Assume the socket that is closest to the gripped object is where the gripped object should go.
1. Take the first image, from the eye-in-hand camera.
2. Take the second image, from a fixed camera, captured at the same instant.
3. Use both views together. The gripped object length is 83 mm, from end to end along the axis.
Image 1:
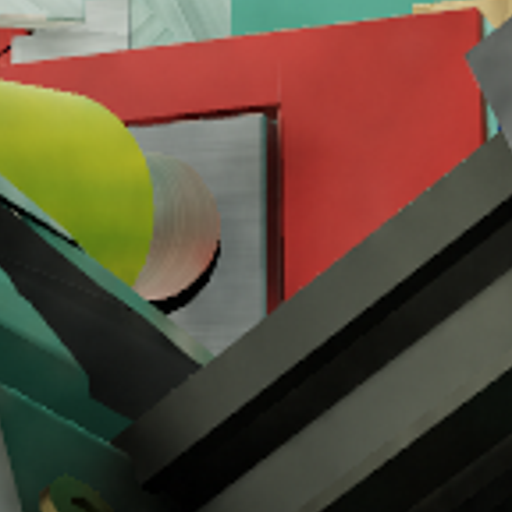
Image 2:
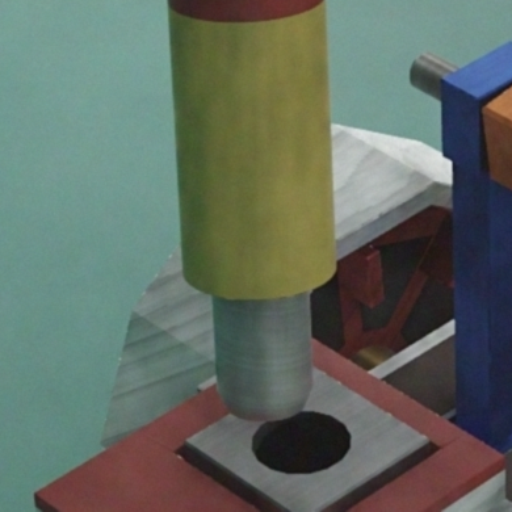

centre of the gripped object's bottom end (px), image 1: [167, 228]
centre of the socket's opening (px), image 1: [150, 246]
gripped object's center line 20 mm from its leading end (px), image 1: [55, 215]
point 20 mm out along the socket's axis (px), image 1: [72, 195]
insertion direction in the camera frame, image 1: [0.38, 0.27, 0.88]
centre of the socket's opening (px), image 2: [301, 442]
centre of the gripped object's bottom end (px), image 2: [265, 404]
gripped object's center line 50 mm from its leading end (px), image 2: [250, 79]
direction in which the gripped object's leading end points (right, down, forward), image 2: [0.04, 0.93, 0.37]
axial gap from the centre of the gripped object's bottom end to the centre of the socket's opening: 9.7 mm
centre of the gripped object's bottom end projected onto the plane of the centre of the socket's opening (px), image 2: [269, 456]
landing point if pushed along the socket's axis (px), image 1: [202, 252]
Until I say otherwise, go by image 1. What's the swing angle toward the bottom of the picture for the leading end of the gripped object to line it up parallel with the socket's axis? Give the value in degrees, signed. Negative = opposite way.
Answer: 10
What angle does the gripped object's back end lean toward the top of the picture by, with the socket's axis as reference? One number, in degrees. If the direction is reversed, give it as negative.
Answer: -10
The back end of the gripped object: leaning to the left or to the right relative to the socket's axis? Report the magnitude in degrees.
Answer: left, 10°
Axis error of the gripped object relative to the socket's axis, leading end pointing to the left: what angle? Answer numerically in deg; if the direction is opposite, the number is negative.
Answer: -10
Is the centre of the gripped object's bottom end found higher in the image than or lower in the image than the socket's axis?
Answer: lower
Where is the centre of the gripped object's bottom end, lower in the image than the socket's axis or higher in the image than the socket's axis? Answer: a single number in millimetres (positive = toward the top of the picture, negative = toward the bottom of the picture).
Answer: -1.1
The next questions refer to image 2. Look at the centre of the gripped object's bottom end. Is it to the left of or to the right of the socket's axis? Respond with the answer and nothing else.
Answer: left
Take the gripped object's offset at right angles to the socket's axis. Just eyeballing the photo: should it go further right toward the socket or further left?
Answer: It should go further right.
